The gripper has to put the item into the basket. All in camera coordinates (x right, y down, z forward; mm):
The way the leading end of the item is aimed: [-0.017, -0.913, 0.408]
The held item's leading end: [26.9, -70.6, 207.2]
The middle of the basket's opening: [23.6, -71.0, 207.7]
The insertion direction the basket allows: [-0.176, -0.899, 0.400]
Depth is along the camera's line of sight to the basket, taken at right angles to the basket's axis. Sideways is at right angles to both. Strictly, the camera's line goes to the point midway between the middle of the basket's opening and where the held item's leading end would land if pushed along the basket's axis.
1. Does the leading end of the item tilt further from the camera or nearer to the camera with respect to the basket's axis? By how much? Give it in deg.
3° further
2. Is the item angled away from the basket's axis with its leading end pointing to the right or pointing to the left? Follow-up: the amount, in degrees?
9° right
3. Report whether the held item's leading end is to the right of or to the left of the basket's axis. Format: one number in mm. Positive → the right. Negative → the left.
3.1
